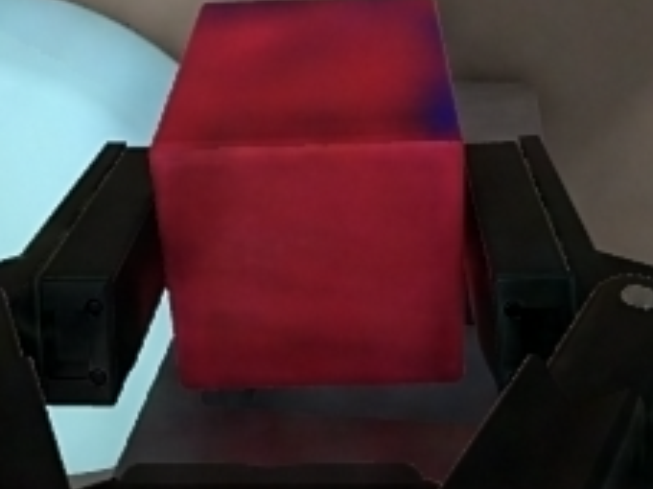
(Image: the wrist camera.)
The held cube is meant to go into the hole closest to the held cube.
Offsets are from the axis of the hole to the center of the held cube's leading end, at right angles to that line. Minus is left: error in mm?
-7.8 mm
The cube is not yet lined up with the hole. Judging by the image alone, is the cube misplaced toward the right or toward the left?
Toward the left
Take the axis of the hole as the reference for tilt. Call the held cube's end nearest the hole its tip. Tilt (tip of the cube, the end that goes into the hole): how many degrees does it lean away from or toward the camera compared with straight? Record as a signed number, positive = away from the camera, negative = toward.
5.0°
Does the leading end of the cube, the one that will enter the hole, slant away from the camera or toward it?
away
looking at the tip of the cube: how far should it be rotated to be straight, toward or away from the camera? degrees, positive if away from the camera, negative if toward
-5.0°
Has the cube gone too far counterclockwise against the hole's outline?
Yes
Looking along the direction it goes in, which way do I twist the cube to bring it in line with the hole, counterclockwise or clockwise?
Twist it 7.4° clockwise.
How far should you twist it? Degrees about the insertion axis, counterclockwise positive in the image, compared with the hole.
-7.4
